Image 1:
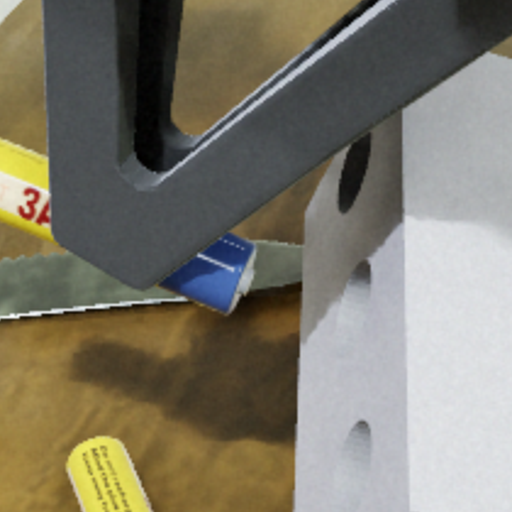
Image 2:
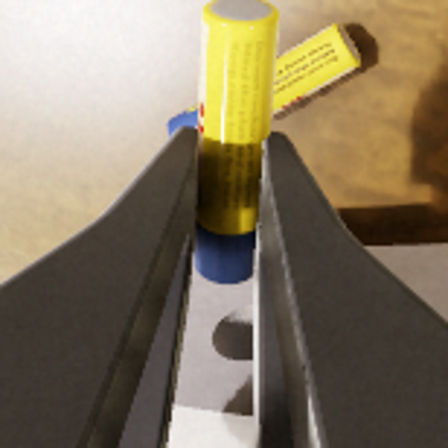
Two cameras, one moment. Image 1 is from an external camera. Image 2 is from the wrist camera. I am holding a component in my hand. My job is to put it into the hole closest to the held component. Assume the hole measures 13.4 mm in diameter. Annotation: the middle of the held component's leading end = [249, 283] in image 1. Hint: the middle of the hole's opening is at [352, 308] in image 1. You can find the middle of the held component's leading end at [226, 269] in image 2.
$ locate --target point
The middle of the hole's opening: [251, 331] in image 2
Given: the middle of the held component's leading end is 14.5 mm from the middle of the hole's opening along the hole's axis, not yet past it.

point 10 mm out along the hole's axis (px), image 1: [282, 291]
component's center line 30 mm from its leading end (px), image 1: [41, 196]
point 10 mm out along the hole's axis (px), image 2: [233, 289]
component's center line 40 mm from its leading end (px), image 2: [239, 37]
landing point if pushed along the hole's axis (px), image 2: [251, 330]
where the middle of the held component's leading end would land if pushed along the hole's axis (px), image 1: [352, 308]
